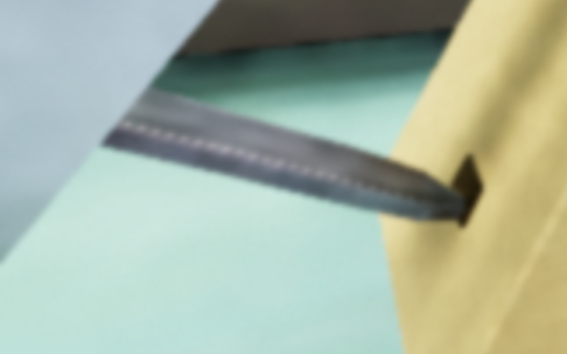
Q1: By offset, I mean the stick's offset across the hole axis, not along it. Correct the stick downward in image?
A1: No
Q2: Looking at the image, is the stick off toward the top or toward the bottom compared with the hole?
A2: It's off toward the bottom of the image.
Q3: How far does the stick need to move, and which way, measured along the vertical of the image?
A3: 2 mm toward the top
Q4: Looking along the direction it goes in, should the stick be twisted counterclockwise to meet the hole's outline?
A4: Yes.
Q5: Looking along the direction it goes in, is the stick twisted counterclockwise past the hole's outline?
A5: No.
